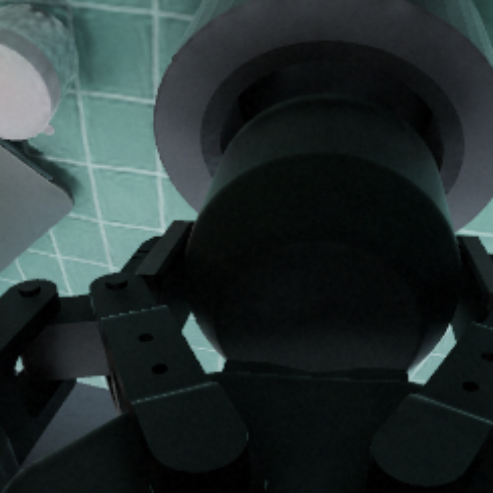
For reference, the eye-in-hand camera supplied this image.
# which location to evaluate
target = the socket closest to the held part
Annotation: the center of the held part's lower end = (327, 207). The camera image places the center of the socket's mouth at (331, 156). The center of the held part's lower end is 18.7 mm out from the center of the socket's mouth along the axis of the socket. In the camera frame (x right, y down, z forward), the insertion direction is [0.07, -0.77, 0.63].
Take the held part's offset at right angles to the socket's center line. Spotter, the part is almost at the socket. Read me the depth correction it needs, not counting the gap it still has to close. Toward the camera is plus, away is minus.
+5.9 mm
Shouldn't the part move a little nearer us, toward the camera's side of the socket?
Yes
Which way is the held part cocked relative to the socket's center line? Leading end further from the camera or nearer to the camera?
Further
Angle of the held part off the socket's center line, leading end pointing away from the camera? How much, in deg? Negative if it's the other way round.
24
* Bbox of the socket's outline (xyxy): [220, 60, 443, 229]
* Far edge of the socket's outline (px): (325, 228)
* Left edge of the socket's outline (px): (220, 148)
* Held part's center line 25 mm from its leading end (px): (325, 243)
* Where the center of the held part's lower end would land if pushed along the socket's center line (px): (330, 168)
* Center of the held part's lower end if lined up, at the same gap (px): (327, 195)
